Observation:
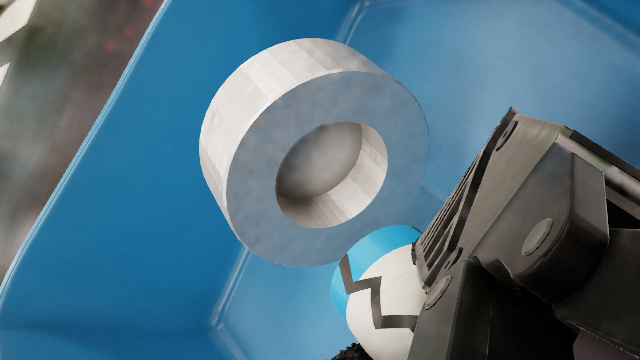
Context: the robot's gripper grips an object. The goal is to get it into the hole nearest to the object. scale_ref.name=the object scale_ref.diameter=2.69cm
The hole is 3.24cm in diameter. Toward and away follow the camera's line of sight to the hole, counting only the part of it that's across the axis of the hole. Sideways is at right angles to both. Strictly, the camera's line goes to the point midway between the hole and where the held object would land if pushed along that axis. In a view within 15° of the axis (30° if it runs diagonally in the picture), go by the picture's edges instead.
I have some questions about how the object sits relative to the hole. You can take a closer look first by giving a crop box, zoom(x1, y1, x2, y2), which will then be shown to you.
zoom(210, 0, 570, 360)
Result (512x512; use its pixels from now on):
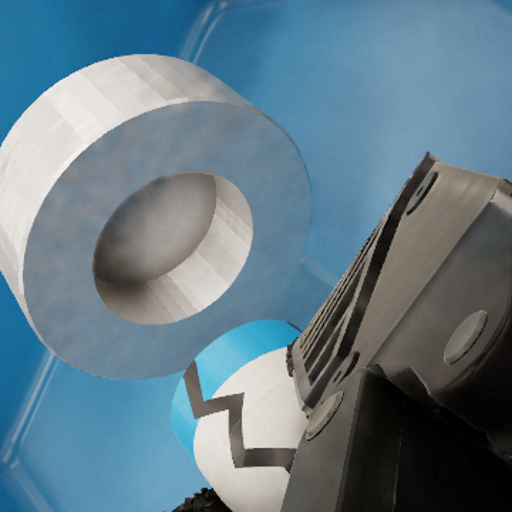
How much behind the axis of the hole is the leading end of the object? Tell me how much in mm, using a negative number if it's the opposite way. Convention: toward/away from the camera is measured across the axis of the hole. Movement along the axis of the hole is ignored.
+6.5
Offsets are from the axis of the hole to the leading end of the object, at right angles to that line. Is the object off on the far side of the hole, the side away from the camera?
Yes
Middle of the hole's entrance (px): (175,250)
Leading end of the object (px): (244,389)
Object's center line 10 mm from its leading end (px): (277,426)
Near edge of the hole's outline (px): (130,194)
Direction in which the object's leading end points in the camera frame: [-0.43, -0.47, 0.77]
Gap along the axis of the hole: 30.6 mm
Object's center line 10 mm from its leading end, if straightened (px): (275,428)
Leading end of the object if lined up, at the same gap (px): (256,344)
